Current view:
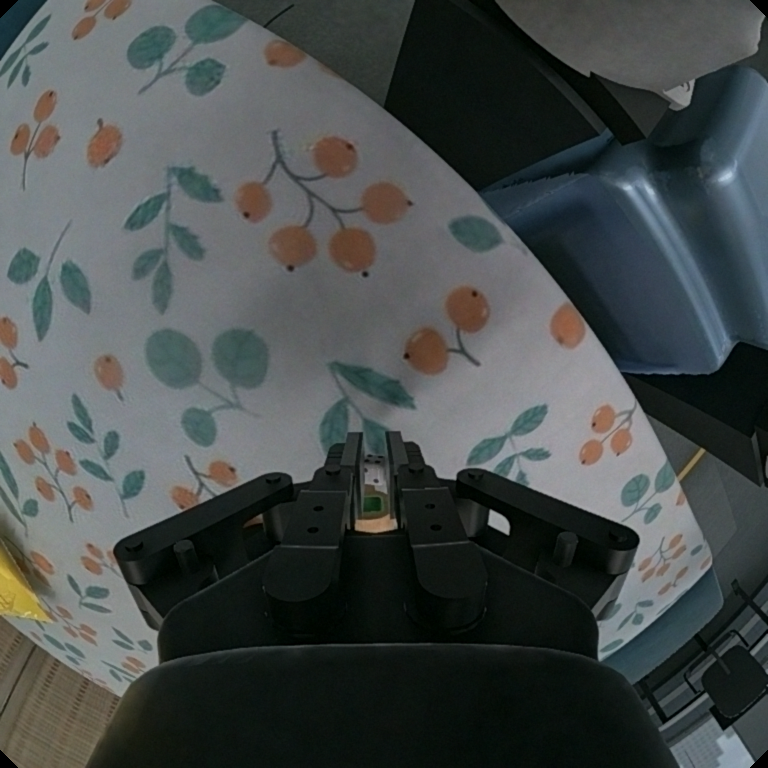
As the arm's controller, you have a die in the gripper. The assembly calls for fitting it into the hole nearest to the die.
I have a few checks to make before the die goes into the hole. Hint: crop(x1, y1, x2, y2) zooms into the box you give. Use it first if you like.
crop(320, 430, 420, 530)
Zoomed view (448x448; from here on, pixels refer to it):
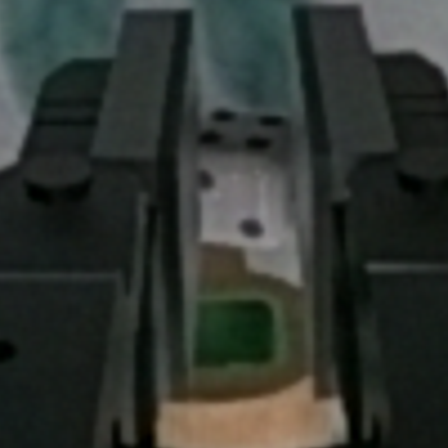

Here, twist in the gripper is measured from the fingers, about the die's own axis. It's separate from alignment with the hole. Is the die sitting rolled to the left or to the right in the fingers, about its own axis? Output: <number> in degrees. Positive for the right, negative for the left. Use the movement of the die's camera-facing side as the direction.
-16.0

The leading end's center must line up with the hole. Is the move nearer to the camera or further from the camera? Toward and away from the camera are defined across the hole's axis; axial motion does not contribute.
further

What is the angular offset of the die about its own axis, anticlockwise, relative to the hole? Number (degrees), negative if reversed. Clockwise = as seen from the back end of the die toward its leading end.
-20.0

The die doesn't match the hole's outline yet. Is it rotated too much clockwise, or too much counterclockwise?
It's rotated too much clockwise.

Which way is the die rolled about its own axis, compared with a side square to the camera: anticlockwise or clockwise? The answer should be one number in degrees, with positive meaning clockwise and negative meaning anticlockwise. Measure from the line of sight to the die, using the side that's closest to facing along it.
16.7

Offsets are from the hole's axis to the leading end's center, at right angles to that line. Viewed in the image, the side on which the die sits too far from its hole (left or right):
Right
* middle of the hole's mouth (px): (220, 332)
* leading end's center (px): (243, 223)
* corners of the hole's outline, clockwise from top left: (164, 303), (270, 297), (280, 362), (168, 368)
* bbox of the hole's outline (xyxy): [164, 297, 280, 368]
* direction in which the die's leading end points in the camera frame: [0.02, 0.96, 0.29]
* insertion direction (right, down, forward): [0.01, 0.95, 0.31]
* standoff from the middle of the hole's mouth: 15.3 mm
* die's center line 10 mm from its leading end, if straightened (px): (242, 138)
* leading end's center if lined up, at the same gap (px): (216, 212)
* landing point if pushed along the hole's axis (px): (246, 343)
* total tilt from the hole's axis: 1.7°
